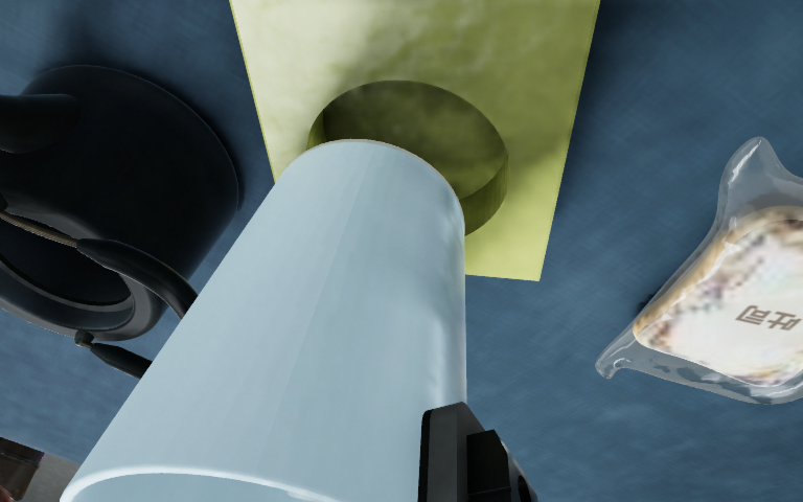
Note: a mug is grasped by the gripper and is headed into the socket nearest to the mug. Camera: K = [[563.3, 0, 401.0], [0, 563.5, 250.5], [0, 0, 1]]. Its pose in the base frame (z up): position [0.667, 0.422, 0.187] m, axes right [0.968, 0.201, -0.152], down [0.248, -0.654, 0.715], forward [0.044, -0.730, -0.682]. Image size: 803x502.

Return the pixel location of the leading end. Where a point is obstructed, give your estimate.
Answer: (367, 223)
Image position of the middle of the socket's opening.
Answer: (405, 173)
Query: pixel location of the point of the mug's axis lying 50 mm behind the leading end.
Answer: (332, 343)
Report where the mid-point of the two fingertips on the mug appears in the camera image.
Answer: (438, 471)
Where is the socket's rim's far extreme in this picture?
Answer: (386, 241)
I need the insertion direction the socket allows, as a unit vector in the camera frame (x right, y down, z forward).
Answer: [0.15, -0.72, 0.68]
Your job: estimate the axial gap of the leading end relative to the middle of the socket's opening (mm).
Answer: 14.5 mm
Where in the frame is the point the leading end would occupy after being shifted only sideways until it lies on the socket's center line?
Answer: (398, 202)
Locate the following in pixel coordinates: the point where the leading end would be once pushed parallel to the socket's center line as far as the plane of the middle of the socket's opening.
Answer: (376, 194)
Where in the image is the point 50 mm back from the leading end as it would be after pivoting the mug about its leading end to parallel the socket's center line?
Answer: (331, 352)
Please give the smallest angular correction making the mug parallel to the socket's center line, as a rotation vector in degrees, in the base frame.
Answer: [5, 0, 0]
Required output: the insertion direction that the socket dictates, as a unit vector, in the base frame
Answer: [0.00, 0.00, -1.00]
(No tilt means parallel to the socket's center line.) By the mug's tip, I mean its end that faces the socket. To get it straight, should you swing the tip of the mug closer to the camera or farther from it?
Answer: closer
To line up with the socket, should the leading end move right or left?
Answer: right
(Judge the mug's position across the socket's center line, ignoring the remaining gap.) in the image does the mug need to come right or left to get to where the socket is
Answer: right
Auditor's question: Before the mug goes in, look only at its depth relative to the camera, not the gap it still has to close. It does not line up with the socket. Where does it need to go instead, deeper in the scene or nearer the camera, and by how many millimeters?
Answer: Nearer the camera, 12.1 mm
